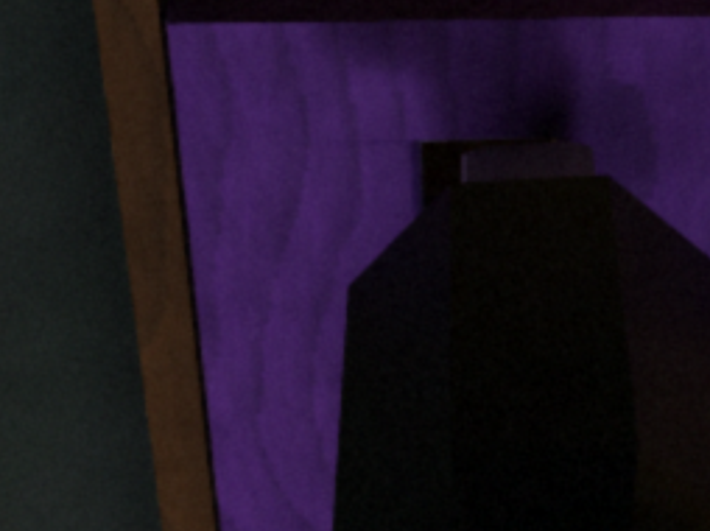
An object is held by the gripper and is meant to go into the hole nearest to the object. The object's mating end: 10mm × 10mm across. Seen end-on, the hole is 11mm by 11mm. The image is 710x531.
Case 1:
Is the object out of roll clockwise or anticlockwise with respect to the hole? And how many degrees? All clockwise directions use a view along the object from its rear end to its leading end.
3 degrees anticlockwise
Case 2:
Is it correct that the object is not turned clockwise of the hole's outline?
Yes
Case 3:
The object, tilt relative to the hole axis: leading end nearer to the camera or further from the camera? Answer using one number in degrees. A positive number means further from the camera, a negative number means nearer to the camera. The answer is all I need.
12
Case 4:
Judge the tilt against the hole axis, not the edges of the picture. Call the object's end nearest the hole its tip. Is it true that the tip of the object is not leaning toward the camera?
Yes
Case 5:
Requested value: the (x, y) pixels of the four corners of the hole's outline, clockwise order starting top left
(416, 145), (564, 142), (561, 254), (419, 256)
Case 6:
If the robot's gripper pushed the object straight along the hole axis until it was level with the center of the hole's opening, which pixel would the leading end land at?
(527, 156)
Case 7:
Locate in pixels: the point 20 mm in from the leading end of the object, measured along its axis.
(536, 311)
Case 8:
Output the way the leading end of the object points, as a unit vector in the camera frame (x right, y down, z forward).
[-0.05, -0.55, 0.83]
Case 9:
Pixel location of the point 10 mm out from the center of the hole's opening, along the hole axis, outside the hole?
(495, 283)
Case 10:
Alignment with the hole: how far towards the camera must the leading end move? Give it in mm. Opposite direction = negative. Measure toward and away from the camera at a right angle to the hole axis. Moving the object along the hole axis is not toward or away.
-4
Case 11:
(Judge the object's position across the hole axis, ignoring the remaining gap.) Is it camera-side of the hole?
Yes.
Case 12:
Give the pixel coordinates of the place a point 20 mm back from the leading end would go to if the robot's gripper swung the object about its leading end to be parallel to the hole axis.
(543, 358)
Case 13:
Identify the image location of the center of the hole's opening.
(490, 200)
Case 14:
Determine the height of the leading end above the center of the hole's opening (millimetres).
3
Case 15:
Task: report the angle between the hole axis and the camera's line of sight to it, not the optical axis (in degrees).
40
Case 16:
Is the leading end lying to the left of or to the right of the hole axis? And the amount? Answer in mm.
3 mm right
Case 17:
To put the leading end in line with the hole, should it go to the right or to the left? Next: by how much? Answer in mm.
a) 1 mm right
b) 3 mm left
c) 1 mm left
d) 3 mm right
b
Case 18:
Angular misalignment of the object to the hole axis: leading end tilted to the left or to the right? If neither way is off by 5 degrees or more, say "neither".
neither
